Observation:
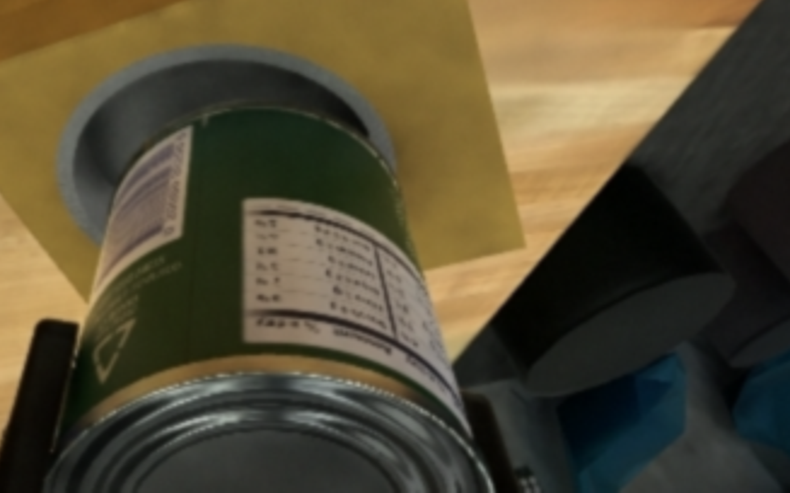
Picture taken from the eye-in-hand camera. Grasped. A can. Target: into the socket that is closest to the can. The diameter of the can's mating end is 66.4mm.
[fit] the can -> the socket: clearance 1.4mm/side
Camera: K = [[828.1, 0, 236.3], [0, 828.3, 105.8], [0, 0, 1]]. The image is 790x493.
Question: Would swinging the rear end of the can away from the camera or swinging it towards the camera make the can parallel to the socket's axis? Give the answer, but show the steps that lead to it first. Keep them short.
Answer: If it were straight, the can would be seen about 48° from end-on
It's seen about 36° from end-on
Its rear end leans 48 - 36 = 12° towards the camera, so its leading end points away from the camera
So: Away
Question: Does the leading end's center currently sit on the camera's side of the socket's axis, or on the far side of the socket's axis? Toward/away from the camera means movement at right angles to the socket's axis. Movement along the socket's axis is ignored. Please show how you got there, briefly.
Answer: Leading end at (256, 228), socket at (225, 182)
Gap along the axis ≈ 8.2 mm
Pushed straight in, it lands at (255, 202)
Its miss has a component of 20.0 px away from the camera
Scale that way ≈ 3.08 px/mm
Offset = 20.0 / 3.08 = 6.5 mm
So: Far side
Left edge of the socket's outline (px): (74, 182)
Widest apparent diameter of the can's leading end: 295 px
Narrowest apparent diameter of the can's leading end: 241 px
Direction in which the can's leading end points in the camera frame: [0.00, -0.47, 0.88]
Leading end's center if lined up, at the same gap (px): (225, 208)
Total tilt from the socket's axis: 11°
